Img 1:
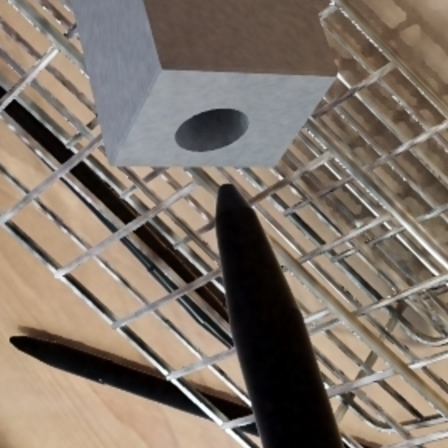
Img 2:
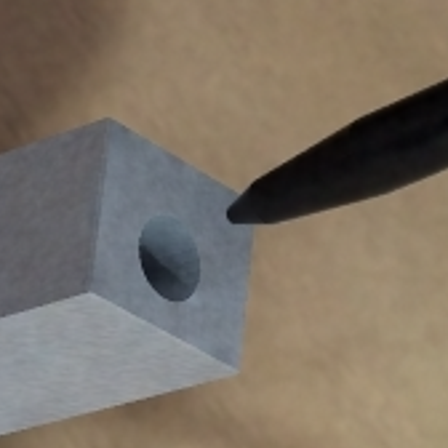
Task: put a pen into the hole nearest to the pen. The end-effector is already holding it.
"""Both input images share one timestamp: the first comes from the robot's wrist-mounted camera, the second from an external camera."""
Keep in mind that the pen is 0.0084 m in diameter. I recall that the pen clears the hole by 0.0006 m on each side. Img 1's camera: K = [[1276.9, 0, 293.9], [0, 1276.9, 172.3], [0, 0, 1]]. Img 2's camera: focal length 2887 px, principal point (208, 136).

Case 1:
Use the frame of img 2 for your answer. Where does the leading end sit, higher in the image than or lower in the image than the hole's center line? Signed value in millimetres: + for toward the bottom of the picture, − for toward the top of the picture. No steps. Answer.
-2.3
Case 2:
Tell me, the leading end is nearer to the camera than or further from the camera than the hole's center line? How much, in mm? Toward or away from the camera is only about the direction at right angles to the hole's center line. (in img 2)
Nearer, 0.1 mm
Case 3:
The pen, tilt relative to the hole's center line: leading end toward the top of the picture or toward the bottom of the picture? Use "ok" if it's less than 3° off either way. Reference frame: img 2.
Down
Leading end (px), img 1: (225, 186)
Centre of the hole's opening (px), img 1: (212, 130)
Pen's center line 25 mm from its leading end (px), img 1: (277, 366)
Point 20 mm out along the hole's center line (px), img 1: (251, 268)
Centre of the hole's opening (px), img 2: (169, 258)
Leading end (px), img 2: (231, 216)
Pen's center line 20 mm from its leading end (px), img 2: (376, 154)
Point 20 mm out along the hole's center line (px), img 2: (313, 215)
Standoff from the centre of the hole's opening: 9.7 mm
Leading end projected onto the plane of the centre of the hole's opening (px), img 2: (163, 237)
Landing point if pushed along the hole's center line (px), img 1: (207, 121)
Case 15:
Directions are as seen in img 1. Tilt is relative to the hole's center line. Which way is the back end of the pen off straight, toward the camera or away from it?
Toward the camera, by 5°.
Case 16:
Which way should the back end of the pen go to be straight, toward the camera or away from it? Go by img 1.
Away from the camera, by 5°.
